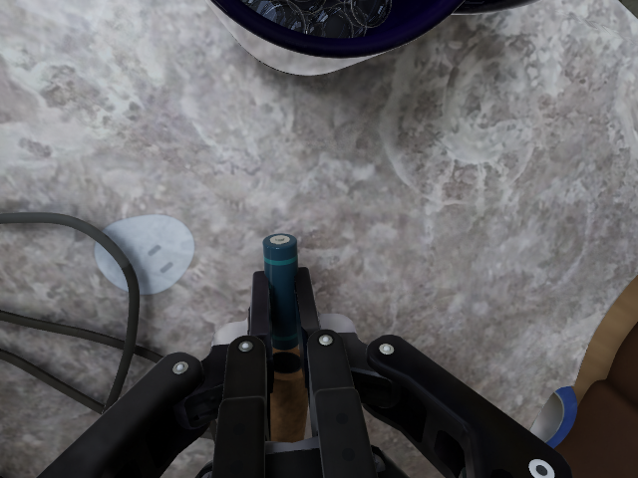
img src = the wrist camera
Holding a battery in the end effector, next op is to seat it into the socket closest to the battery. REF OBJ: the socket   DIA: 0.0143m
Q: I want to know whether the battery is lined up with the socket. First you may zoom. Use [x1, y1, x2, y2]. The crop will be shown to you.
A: [200, 240, 360, 400]
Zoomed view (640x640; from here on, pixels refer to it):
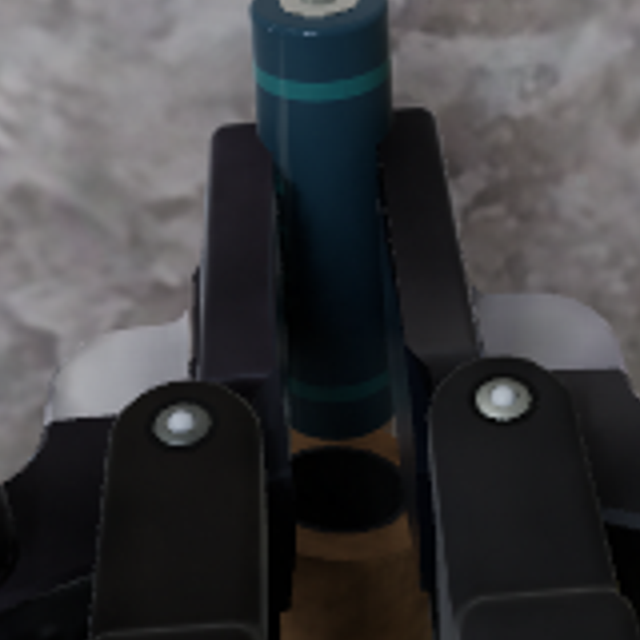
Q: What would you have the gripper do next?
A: Tilt the battery's rear end 7° right and 7° away from the camera, pivoting on its leading end. Move the battery 0.7 mm right and 4.0 mm towards the camera. Then guide it straight in.
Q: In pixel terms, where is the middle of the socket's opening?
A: [339, 488]
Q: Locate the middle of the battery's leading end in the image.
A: [340, 404]
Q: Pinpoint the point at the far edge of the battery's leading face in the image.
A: [343, 365]
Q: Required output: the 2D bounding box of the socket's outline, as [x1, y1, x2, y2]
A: [272, 449, 405, 529]
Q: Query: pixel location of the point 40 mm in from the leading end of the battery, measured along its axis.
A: [323, 84]
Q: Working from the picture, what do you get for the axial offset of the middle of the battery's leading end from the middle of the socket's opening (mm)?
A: 7.9 mm
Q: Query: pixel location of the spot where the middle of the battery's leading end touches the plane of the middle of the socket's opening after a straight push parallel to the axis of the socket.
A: [334, 465]
